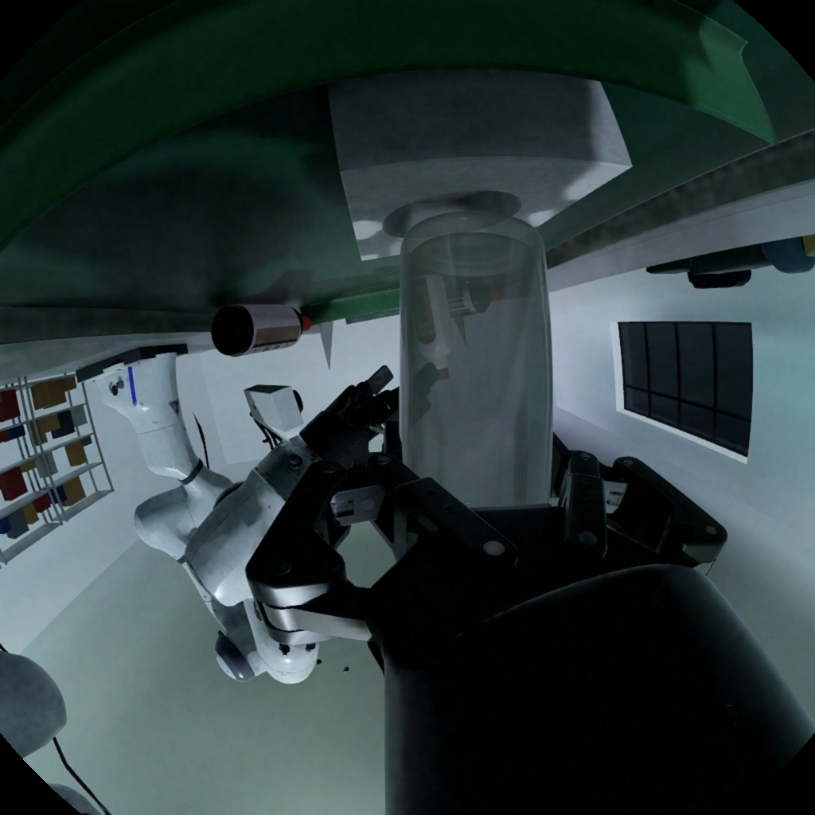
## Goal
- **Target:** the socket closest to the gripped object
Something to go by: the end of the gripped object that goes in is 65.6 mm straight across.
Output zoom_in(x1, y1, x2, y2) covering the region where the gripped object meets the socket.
zoom_in(220, 30, 720, 530)
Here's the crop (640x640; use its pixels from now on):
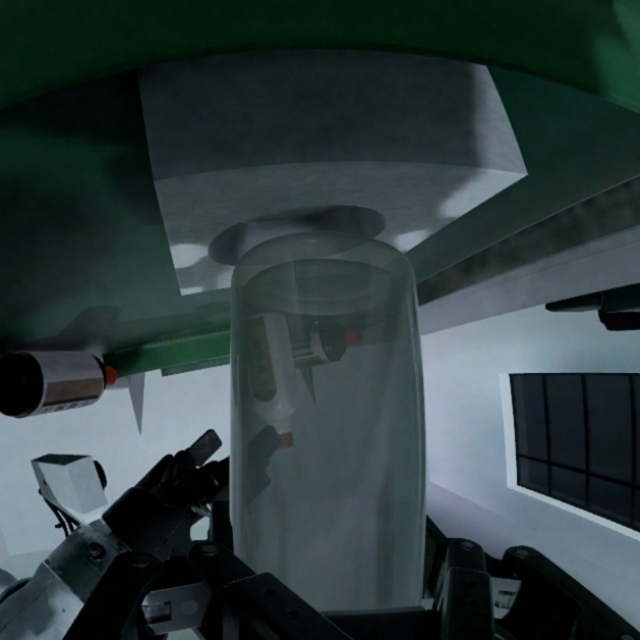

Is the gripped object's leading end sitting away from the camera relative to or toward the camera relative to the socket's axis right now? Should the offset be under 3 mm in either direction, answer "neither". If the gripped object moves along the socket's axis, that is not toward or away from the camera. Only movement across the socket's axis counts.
neither

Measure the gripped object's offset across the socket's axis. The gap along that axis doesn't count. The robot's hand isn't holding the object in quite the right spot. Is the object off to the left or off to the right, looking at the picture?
It's off to the right.

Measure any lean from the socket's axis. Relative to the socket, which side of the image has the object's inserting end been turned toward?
Right

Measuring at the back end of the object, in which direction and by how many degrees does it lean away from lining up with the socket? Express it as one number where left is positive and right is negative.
+7.4°

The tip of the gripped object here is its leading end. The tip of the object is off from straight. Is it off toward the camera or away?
away
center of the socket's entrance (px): (297, 239)
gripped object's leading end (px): (321, 272)
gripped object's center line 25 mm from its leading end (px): (324, 336)
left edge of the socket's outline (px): (208, 258)
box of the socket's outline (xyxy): [208, 205, 387, 266]
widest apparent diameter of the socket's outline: 181 px
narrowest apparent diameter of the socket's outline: 53 px
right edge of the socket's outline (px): (387, 226)
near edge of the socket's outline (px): (288, 208)
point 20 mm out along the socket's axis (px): (307, 290)
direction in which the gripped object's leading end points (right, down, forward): [0.00, -1.00, -0.01]
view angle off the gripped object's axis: 64.3 deg
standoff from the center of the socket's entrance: 14.4 mm
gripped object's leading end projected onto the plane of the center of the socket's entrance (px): (314, 236)
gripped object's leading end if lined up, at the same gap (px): (304, 275)
